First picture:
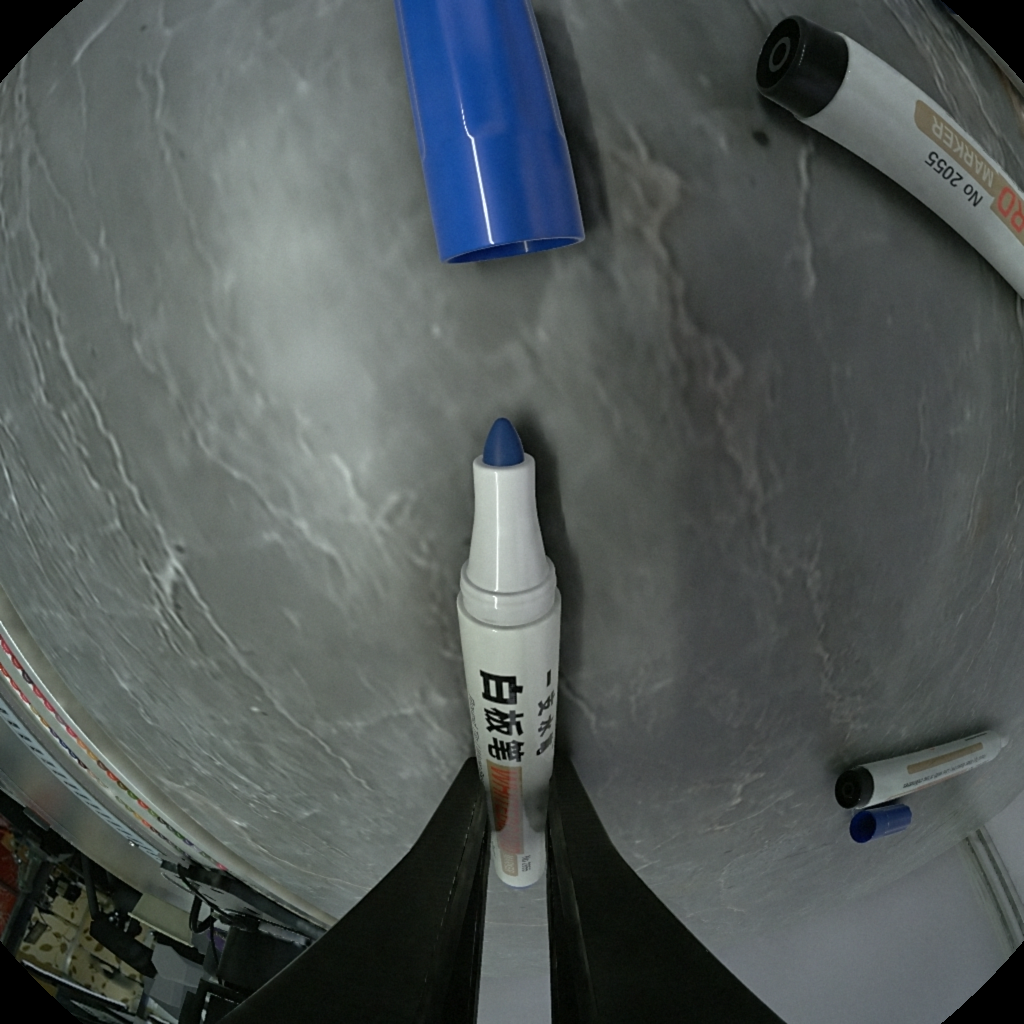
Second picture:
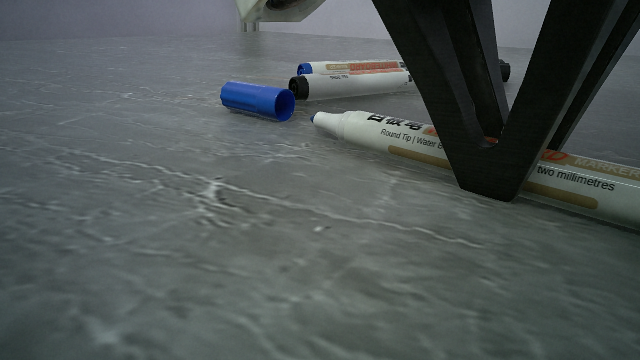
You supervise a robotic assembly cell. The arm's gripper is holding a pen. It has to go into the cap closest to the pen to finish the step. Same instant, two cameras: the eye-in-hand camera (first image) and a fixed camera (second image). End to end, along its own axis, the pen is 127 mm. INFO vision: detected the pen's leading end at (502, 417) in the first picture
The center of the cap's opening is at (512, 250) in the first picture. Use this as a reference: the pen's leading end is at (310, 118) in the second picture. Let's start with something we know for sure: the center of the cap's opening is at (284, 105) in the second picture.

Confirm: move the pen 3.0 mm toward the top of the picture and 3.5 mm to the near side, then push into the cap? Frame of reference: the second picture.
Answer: No. That move goes the wrong way. Tilt the pen's tail end 8° to the far side, pivoting on its leading end. Shift the pen 3.0 mm toward the top of the picture and 3.5 mm to the far side. Then push it straight in.

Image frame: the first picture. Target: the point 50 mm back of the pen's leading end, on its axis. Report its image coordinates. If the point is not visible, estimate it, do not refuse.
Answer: (513, 721)

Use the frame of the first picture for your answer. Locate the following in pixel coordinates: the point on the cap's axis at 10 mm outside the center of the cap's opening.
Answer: (529, 347)

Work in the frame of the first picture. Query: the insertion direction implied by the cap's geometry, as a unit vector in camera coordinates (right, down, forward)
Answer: [-0.17, -0.88, -0.44]

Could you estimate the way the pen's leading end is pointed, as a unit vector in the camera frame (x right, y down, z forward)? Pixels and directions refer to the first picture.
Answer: [-0.03, -0.90, -0.44]

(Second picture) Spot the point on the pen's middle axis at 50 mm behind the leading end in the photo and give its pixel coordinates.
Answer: (417, 144)

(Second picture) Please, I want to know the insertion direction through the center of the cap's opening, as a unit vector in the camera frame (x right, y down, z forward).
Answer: [-0.80, -0.24, 0.54]

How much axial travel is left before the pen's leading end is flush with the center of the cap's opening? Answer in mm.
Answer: 17.3 mm

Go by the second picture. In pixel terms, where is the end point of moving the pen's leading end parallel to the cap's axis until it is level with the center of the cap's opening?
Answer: (278, 111)

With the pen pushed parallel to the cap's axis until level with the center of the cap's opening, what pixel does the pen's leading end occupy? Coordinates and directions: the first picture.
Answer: (472, 259)
